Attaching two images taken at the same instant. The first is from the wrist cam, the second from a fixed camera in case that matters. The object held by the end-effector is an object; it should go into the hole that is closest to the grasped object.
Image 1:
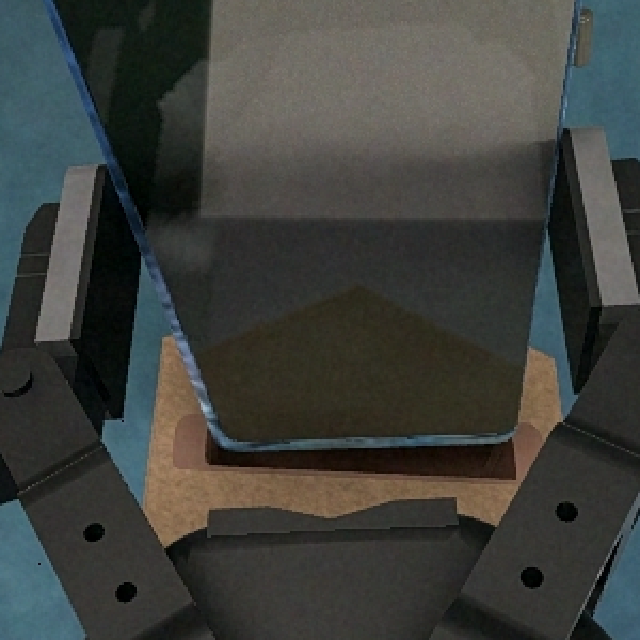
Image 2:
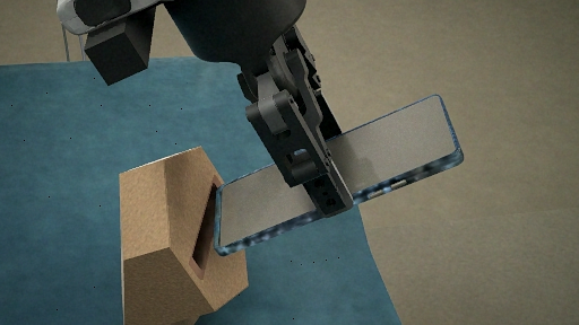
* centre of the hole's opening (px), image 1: (361, 445)
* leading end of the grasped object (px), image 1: (364, 434)
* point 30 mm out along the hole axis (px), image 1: (375, 380)
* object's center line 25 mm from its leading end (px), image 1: (357, 378)
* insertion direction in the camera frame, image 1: [-0.07, 0.52, 0.85]
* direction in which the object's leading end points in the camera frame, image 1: [0.10, 0.52, 0.85]
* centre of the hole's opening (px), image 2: (208, 225)
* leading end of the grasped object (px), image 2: (216, 222)
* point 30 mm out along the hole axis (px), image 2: (248, 213)
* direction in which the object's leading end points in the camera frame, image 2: [-0.90, 0.38, 0.23]
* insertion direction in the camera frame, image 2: [-0.89, 0.28, 0.35]
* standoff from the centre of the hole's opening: 6.8 mm
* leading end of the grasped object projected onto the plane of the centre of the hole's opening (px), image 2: (208, 224)
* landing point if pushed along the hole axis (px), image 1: (361, 448)

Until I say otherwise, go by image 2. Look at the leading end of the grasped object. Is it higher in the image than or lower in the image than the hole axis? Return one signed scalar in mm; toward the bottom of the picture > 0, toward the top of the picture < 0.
-0.6

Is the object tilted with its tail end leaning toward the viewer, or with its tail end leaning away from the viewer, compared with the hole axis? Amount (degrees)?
7° away

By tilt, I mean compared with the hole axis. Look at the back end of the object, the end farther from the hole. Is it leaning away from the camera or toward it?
Away

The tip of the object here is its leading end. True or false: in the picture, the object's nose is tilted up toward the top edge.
False

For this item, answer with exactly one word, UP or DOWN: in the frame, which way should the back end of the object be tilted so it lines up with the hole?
DOWN

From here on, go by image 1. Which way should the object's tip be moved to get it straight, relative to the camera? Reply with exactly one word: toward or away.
toward
